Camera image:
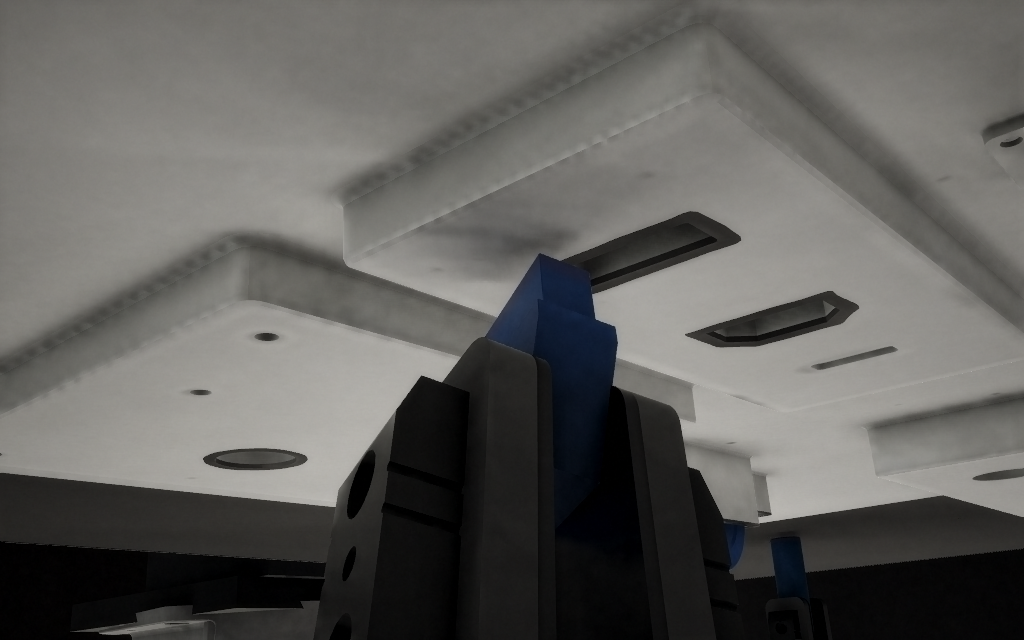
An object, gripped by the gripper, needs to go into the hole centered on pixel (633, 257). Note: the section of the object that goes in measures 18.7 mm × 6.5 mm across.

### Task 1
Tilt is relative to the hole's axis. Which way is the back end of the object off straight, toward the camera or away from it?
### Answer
Toward the camera, by 26.9°.
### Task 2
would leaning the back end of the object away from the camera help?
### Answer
yes
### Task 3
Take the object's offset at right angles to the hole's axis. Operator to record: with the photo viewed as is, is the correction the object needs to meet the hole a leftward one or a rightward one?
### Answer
Rightward
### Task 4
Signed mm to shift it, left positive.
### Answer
-13.2 mm
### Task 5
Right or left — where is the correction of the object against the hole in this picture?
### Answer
Right
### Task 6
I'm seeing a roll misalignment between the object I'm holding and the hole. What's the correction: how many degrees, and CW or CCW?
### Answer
21.7° CW
